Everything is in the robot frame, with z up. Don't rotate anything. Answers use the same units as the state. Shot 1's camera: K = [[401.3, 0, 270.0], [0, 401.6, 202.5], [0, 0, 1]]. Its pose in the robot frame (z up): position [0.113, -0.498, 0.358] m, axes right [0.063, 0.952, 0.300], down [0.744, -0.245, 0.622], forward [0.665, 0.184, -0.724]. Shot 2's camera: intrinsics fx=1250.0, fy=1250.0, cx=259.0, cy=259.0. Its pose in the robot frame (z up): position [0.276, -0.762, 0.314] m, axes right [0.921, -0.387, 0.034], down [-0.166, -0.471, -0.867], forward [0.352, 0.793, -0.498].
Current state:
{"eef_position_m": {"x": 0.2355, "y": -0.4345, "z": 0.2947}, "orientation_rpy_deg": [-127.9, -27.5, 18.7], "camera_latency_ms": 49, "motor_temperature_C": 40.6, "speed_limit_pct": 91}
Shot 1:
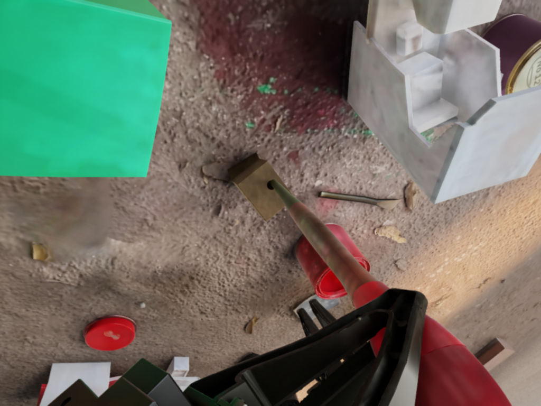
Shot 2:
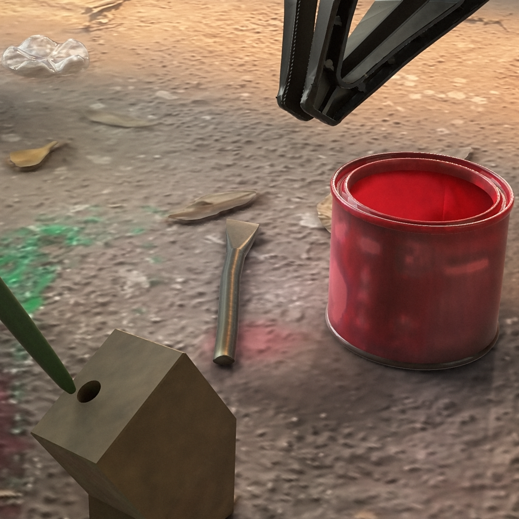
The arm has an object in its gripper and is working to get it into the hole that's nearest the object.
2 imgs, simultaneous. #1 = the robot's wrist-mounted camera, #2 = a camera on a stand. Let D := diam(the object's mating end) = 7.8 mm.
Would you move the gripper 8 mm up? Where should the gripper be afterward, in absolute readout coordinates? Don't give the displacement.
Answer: {"x": 0.2355, "y": -0.4345, "z": 0.3027}

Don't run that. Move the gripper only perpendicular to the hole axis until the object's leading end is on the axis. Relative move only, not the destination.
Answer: {"x": 0.0037, "y": -0.0010, "z": 0.0022}
